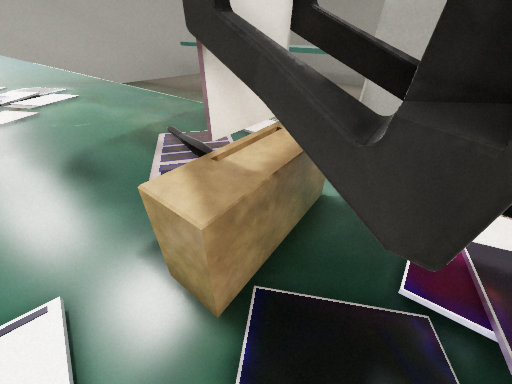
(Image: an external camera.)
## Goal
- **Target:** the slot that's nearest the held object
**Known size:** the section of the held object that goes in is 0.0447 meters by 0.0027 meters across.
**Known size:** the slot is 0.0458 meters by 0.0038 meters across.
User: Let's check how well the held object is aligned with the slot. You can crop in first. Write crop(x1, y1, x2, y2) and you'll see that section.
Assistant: crop(90, 0, 360, 270)
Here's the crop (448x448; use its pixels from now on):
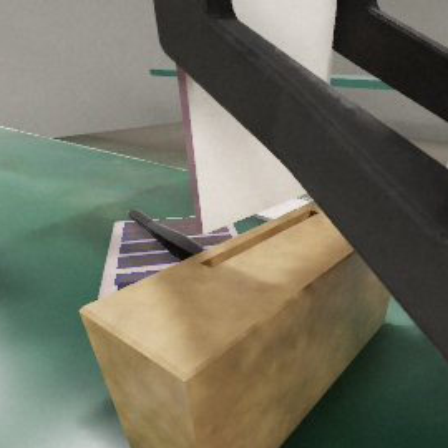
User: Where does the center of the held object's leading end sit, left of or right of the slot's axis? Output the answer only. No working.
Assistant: left
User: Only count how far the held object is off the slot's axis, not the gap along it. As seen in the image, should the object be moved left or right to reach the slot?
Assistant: Right
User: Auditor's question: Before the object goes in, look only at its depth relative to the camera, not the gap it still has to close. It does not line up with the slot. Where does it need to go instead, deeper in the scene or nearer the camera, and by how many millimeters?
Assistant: Nearer the camera, 6.6 mm
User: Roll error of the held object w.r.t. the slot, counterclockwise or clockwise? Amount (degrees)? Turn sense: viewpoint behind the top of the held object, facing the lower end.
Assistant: clockwise, 6°
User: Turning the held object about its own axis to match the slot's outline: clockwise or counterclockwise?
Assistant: counterclockwise
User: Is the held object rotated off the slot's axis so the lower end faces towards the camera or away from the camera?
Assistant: away
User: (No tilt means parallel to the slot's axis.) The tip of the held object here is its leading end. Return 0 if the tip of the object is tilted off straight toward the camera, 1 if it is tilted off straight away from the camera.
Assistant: 1
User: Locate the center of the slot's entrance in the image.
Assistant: [268, 234]
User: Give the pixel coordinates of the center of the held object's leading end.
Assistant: [265, 207]
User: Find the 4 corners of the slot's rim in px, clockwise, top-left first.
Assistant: [199, 263], [308, 210], [319, 212], [211, 268]
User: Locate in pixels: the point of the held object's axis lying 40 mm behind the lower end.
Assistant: [268, 11]
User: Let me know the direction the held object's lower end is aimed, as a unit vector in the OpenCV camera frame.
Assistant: [-0.03, 0.77, 0.63]
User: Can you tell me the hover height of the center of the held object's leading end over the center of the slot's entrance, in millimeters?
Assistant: 4.8 mm
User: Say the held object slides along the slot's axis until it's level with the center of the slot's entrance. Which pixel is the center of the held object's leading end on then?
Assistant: [265, 224]
